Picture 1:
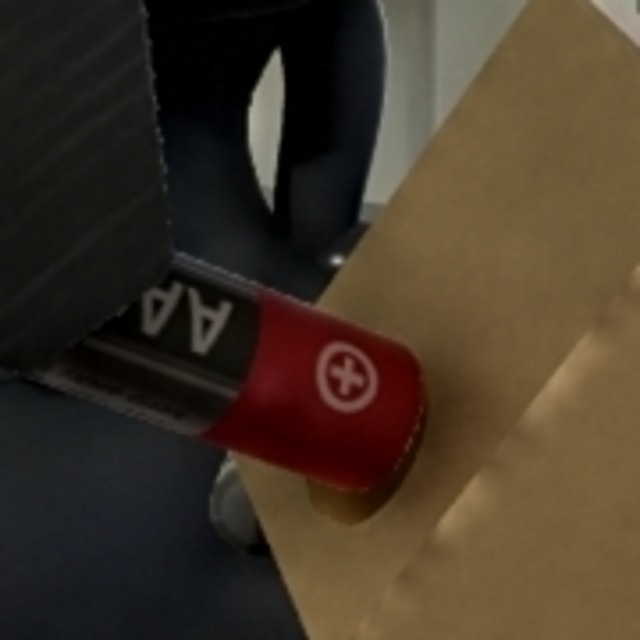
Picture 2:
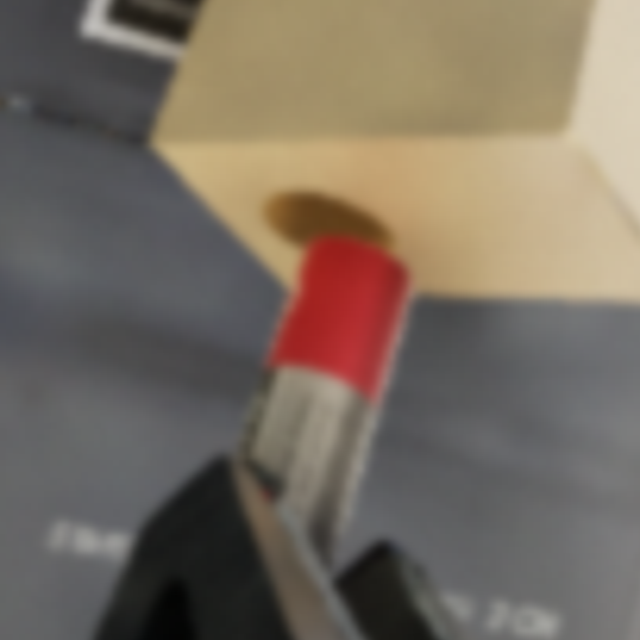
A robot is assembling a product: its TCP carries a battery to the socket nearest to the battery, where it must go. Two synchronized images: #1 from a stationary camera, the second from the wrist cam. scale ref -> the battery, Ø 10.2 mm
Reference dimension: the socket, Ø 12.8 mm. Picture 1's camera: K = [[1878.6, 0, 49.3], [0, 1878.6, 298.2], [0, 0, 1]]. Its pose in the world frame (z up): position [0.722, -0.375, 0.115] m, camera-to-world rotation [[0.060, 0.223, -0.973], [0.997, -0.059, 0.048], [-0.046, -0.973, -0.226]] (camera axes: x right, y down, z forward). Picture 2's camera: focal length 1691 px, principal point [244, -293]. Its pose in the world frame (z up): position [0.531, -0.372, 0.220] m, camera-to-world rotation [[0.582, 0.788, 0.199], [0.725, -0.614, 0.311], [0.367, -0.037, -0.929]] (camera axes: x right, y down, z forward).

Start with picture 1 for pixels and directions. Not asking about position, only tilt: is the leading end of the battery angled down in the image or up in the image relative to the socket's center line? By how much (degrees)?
up, 1°

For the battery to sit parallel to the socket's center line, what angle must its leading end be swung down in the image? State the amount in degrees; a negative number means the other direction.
1
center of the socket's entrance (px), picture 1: [364, 434]
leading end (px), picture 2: [364, 250]

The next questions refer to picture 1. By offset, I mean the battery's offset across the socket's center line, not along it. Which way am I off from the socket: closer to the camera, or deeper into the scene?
Closer to the camera.
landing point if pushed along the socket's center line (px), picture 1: [400, 426]
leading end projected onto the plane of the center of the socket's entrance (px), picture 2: [366, 244]
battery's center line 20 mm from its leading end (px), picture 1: [127, 323]
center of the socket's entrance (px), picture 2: [328, 228]
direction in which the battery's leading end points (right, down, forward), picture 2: [0.33, -0.70, 0.63]
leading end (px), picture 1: [392, 423]
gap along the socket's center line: 0.06 cm

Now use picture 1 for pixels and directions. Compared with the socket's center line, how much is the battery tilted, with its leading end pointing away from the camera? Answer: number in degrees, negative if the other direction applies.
-1
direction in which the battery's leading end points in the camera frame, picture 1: [0.87, 0.33, 0.37]
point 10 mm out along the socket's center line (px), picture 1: [241, 384]
